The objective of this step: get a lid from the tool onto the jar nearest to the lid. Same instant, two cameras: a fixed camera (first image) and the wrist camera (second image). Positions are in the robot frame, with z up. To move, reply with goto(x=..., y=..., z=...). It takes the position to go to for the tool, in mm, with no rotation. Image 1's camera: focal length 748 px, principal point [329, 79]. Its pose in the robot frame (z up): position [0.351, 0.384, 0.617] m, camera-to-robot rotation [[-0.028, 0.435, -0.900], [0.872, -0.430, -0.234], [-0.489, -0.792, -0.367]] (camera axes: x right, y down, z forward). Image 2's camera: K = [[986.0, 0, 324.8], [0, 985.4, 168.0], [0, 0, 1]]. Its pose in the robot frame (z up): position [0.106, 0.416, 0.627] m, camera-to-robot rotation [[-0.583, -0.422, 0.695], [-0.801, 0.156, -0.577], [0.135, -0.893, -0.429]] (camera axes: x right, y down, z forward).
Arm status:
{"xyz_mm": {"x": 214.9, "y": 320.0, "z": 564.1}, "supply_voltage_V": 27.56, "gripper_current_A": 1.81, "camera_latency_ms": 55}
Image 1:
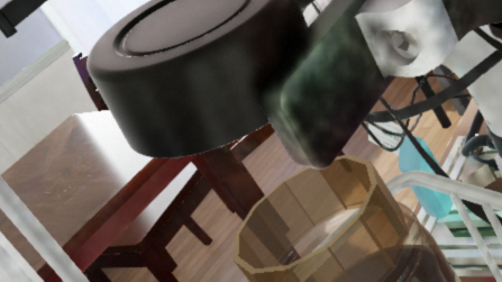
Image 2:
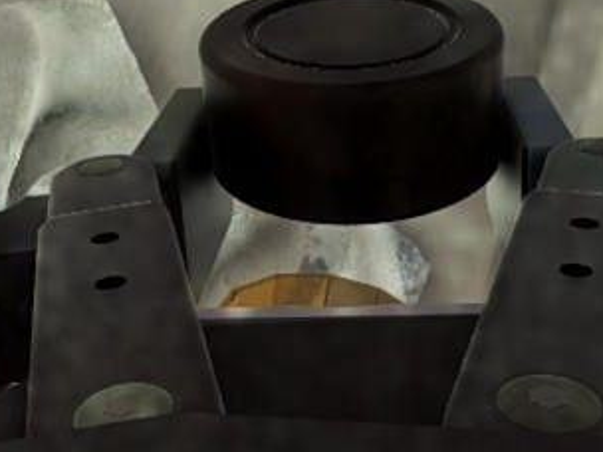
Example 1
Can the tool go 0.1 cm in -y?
goto(x=214.9, y=319.0, z=564.1)
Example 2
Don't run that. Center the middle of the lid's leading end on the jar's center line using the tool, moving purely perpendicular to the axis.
goto(x=214.9, y=320.0, z=564.1)
